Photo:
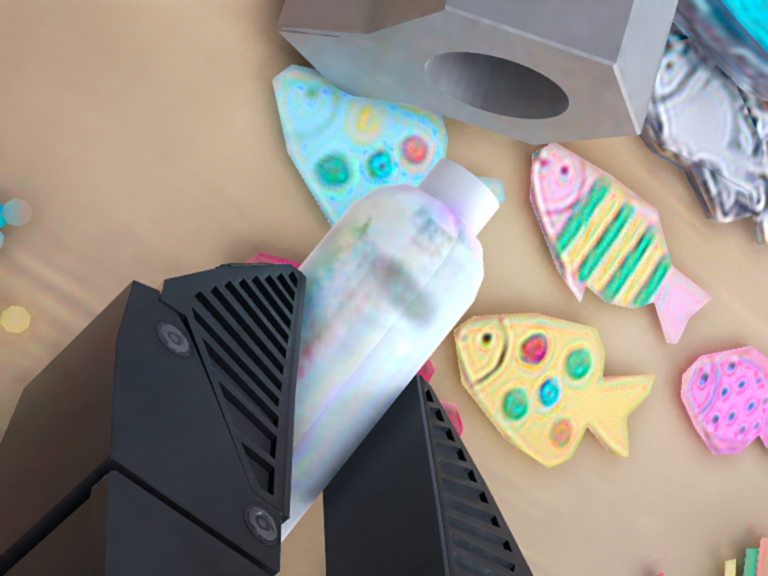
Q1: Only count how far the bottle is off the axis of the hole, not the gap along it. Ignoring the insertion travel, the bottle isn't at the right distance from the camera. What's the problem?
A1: It's too close to the camera.

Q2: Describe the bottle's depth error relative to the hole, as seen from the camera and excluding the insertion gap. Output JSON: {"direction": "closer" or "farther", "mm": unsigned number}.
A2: {"direction": "closer", "mm": 9.4}

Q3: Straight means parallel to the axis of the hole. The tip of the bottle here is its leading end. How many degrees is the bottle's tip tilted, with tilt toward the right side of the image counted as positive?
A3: 22°

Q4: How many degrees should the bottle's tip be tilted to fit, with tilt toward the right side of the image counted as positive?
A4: -22°
